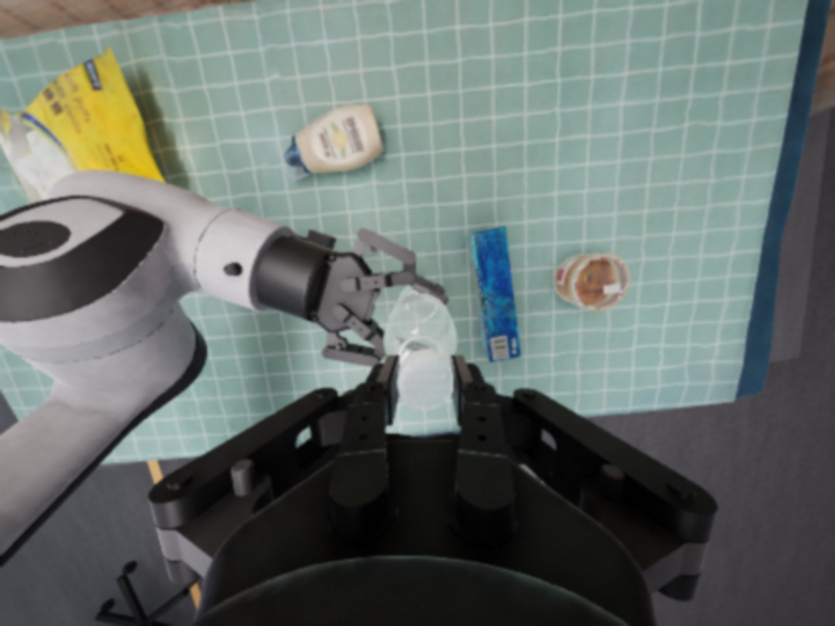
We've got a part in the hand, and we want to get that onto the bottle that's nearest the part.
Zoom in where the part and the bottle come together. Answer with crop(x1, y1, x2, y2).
crop(350, 270, 520, 440)
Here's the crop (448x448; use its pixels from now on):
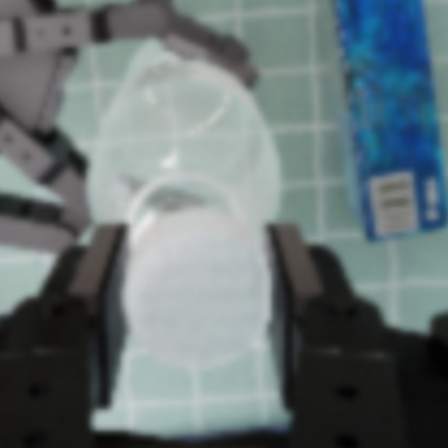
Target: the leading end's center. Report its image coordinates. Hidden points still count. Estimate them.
(196, 273)
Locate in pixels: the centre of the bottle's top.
(185, 250)
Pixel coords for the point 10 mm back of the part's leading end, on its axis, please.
(197, 294)
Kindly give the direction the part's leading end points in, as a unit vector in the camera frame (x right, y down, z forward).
[0.03, -0.22, 0.98]
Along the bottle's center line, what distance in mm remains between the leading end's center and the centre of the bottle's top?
Can't tell exactly from this far: probably 2 to 21 mm. A closer look would help.
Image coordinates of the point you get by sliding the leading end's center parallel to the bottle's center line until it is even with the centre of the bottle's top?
(195, 242)
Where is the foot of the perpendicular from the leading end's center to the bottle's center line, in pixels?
(185, 282)
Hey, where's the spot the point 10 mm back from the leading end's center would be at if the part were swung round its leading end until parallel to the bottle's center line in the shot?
(197, 295)
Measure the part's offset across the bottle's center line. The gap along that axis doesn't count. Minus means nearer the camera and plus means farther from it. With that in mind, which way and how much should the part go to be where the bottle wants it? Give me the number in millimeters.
+2 mm
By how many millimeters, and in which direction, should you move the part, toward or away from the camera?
2 mm away from the camera
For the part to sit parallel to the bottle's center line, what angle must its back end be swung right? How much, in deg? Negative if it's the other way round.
+1
